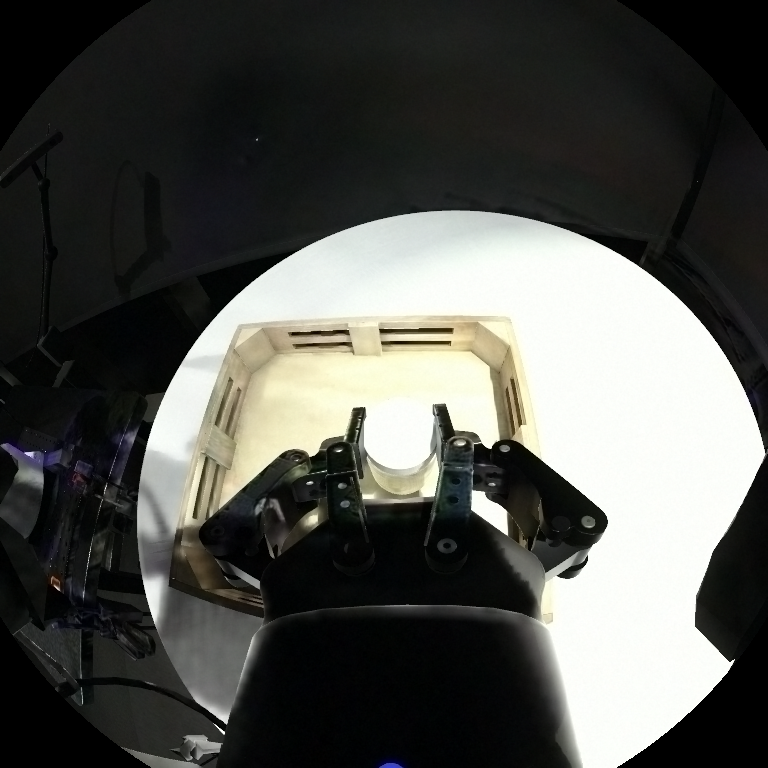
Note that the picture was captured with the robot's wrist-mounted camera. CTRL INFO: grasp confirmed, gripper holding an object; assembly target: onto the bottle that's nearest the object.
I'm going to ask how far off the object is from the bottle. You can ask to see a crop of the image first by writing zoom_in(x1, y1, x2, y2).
zoom_in(300, 370, 500, 570)
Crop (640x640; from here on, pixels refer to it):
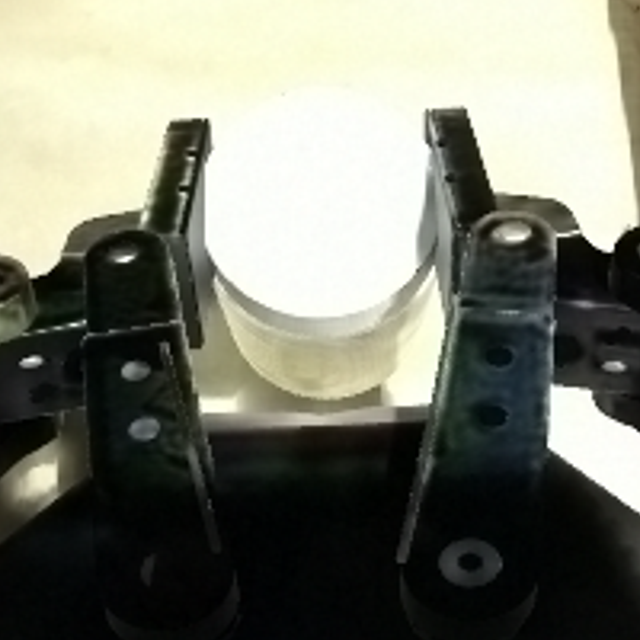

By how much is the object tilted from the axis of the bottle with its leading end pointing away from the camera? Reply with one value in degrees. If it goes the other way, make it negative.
1

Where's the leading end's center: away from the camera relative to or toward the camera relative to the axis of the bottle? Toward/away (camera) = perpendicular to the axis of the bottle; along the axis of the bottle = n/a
Toward

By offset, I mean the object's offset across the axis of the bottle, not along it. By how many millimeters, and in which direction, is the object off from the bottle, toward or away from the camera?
20.8 mm toward the camera

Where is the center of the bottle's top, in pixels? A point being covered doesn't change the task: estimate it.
[318, 161]

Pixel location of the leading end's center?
[322, 222]

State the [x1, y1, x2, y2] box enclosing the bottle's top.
[229, 84, 407, 245]

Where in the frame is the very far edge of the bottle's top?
[311, 84]

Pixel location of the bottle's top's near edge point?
[326, 245]

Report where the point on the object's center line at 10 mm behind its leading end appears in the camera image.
[320, 200]

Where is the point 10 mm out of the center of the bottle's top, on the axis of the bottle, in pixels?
[316, 138]

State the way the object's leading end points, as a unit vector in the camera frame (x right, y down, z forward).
[0.08, 0.52, 0.85]

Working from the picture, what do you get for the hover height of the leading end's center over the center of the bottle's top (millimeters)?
19.1 mm

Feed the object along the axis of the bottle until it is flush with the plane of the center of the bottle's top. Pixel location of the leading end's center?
[325, 261]

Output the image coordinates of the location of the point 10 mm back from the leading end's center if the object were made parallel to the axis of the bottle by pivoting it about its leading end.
[320, 199]
